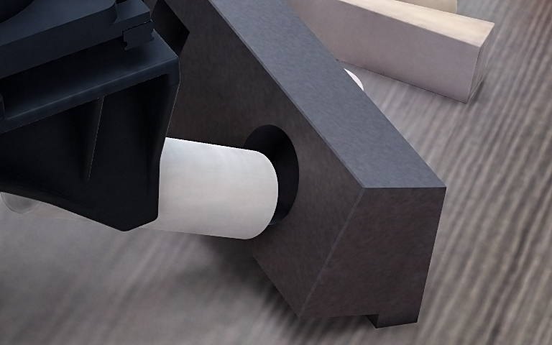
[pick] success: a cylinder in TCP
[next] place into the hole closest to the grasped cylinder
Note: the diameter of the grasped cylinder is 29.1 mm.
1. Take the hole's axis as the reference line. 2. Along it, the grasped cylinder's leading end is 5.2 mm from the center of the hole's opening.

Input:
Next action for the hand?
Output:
Tilt the cylinder's back end 6 degrees toward the bottom of the picture and 4 degrees to the far side, pivoting on its leading end. Shift the cylinder 6.6 mm toward the top of the picture and 3.6 mm to the near side. Then push it straight in.
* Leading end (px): (248, 194)
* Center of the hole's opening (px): (267, 174)
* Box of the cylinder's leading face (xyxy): [220, 150, 278, 239]
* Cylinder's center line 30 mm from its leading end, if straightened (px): (173, 195)
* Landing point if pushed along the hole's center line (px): (261, 194)
